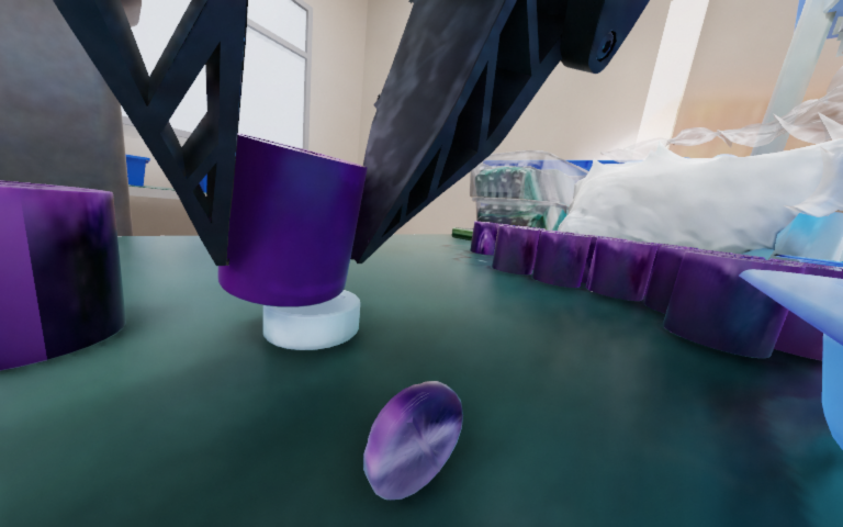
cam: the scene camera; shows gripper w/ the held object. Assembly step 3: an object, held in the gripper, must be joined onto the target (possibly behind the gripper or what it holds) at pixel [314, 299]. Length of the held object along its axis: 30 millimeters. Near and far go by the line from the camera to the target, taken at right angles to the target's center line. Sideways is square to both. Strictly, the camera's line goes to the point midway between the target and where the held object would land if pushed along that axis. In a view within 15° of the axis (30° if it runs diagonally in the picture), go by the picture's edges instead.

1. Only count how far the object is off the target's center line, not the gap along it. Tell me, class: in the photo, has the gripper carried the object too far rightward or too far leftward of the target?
It has carried it too far leftward.
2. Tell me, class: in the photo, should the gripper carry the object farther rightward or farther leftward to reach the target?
It should carry it farther rightward.
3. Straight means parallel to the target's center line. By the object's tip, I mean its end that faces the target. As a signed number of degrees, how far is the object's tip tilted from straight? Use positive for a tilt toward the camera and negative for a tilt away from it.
-10°
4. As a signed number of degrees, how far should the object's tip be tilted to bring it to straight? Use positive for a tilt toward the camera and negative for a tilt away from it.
+10°
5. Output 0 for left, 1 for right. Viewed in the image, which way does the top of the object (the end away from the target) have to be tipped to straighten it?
0
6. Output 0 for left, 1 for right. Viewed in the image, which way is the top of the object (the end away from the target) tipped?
1
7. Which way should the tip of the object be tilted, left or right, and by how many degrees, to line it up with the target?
Right, 5 degrees
